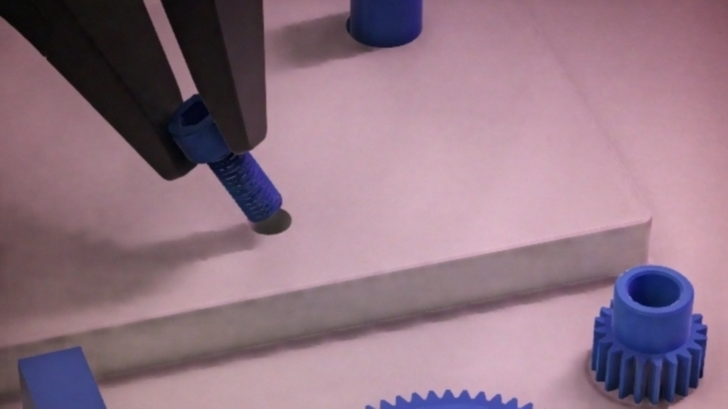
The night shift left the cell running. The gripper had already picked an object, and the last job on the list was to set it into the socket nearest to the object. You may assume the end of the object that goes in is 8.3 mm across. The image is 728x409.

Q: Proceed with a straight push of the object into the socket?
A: Not yet. Swing the object's upper end 28° right, pivoting on its leading end. Shift the object 0.7 mm right and 3.3 mm away from the camera. Then slide it straight in.

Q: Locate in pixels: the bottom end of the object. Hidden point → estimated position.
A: [265, 208]

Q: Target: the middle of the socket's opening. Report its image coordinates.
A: [269, 220]

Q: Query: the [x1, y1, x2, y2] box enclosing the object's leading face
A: [247, 193, 283, 223]

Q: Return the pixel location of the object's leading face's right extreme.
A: [283, 200]

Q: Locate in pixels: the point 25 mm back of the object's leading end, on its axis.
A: [205, 122]

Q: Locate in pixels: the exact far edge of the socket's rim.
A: [268, 206]

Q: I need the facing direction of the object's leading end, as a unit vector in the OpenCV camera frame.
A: [0.46, 0.68, 0.58]

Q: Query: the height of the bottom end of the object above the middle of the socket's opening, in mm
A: 5.7 mm

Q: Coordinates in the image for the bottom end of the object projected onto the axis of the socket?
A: [268, 198]

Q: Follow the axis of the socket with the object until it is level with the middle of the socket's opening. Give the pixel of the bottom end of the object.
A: [266, 230]

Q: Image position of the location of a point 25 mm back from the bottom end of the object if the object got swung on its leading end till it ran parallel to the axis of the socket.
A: [264, 109]

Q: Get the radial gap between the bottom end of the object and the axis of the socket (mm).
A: 3.4 mm
